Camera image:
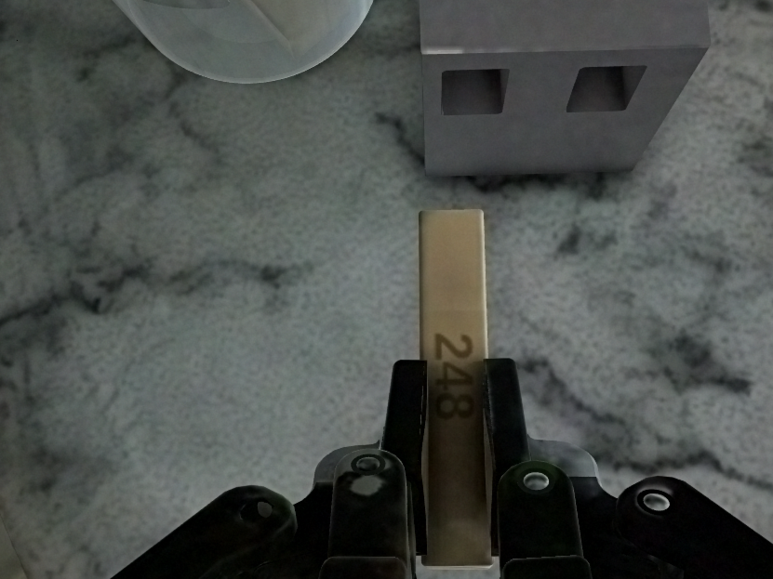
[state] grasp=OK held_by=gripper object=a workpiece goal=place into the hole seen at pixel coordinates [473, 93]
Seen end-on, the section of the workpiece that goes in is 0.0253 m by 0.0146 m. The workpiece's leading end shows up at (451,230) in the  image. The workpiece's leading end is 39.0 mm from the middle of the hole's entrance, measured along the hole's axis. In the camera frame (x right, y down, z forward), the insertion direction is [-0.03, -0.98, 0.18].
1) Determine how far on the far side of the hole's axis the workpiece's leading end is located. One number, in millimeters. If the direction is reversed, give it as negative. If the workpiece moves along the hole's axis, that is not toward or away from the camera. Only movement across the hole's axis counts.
-12.4
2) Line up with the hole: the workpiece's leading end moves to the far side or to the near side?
Far side
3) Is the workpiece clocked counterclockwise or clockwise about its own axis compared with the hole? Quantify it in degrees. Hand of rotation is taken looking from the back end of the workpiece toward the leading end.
Counterclockwise, 2 deg
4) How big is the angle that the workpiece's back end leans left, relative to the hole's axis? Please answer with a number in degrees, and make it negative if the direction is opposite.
1
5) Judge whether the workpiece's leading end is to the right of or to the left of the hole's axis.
Left
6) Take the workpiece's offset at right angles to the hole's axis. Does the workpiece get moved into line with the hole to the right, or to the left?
right
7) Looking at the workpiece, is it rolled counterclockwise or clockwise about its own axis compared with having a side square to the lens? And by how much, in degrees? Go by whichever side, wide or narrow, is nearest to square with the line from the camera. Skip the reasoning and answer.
Counterclockwise, 1 deg
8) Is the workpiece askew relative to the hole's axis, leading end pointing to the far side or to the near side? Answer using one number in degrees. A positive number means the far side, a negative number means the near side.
7
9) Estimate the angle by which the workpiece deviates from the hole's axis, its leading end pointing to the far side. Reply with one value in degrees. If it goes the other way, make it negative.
7
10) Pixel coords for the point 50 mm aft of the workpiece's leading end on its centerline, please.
(453,446)
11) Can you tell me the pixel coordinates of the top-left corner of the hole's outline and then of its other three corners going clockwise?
(441,70), (510,68), (501,114), (441,115)
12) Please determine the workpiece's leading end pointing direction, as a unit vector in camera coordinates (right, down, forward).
[-0.01, -0.96, 0.30]
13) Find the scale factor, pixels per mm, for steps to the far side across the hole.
1.7
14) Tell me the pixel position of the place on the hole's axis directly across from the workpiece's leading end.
(479,243)
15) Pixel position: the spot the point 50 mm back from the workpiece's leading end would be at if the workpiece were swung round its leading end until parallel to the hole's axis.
(459,449)
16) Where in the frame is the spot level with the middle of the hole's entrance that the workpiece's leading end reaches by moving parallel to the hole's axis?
(446,72)
